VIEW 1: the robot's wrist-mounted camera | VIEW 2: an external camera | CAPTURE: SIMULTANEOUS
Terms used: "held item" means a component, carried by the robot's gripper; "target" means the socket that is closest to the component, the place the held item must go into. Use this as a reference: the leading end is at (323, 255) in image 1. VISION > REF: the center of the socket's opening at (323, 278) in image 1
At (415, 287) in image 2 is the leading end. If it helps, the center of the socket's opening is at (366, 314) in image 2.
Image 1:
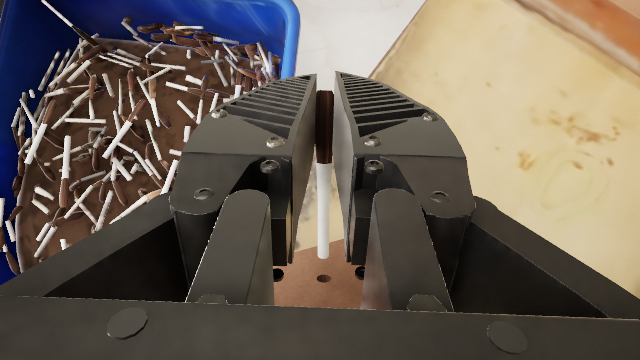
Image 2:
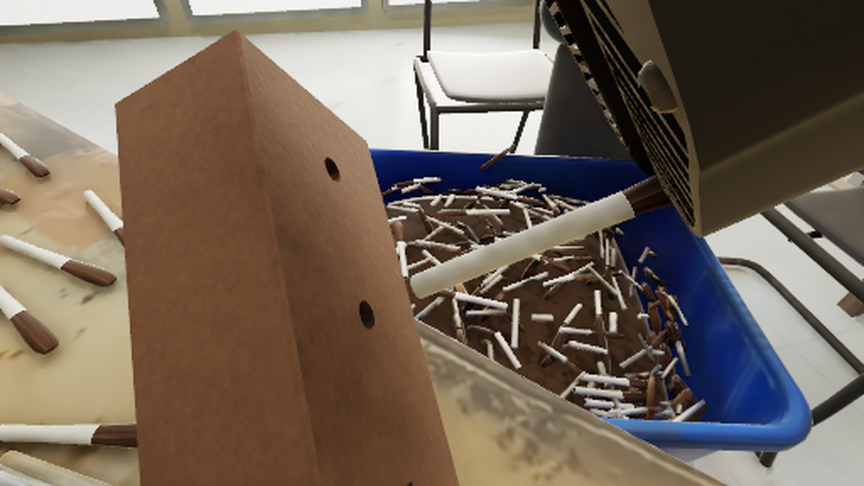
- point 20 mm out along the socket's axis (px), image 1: (324, 236)
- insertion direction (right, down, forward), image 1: [0.00, 0.94, 0.33]
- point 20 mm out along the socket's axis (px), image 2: (457, 282)
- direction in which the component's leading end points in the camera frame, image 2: [-0.88, 0.37, 0.28]
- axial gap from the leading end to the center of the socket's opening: 12.3 mm
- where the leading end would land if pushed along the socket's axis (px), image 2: (360, 307)
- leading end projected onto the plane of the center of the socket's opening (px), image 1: (323, 281)

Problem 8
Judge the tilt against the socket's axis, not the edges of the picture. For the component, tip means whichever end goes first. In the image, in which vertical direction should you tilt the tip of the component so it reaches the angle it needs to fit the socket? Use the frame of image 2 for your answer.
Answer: Up

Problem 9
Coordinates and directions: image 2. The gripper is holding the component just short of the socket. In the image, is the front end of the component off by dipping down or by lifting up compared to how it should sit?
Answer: down

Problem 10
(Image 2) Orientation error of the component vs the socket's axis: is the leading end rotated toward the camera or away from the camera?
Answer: away

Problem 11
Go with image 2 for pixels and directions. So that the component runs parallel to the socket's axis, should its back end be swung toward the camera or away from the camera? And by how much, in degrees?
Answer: 1.7 degrees away

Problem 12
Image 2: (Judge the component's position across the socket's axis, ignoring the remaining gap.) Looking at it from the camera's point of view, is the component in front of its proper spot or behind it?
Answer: front
